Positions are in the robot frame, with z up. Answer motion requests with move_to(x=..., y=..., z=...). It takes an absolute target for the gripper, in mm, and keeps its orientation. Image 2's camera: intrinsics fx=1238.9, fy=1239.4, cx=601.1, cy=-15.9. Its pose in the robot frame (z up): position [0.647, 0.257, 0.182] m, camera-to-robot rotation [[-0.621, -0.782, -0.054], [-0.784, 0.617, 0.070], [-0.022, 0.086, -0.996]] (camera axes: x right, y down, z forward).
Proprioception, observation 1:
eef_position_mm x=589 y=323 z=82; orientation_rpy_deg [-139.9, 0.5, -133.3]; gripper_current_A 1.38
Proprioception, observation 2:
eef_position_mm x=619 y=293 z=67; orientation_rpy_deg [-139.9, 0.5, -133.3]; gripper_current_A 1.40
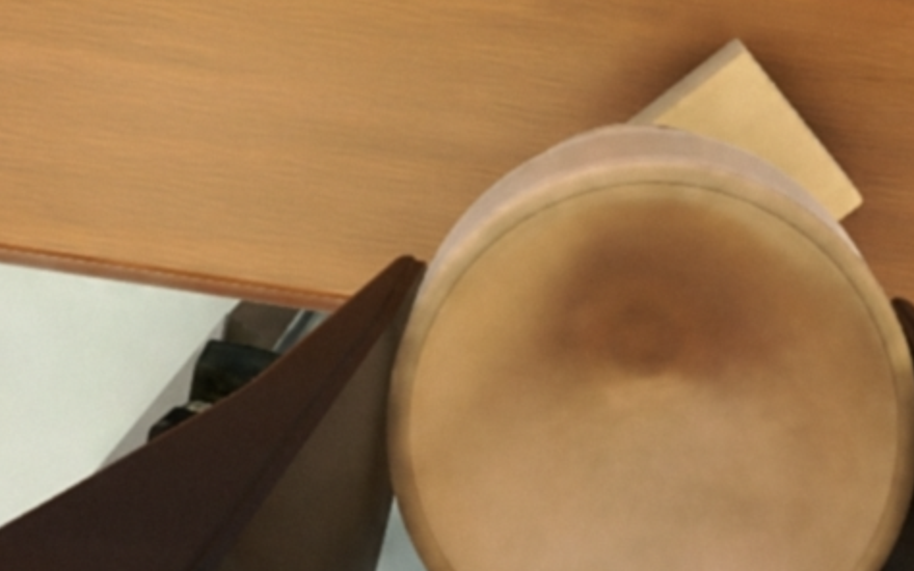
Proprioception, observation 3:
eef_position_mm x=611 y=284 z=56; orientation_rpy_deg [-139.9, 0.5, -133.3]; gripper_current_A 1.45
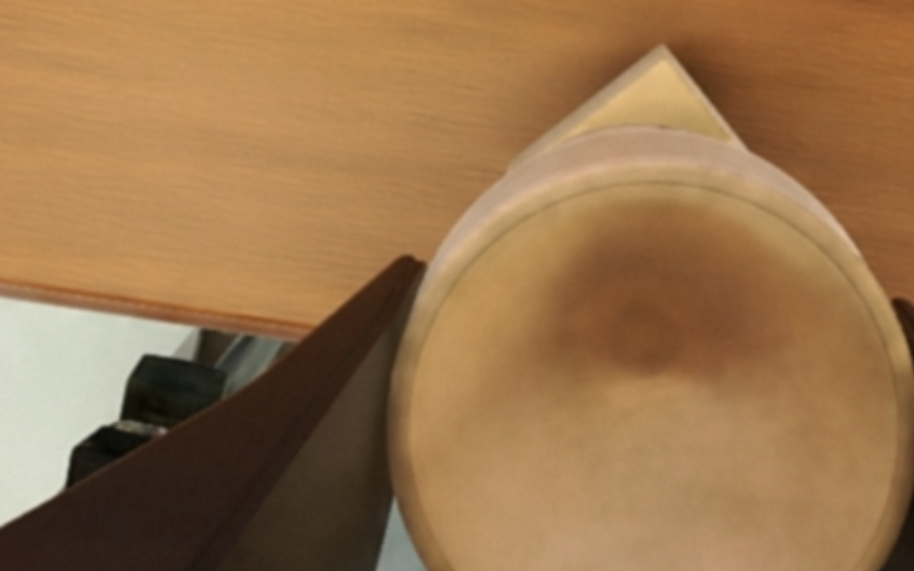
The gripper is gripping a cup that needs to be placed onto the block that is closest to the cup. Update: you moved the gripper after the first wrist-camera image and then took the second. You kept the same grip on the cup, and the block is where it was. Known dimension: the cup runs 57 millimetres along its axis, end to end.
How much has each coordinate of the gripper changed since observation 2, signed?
x=-8 y=-9 z=-11
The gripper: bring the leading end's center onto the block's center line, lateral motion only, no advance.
move_to(x=617, y=278, z=56)
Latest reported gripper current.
1.45 A
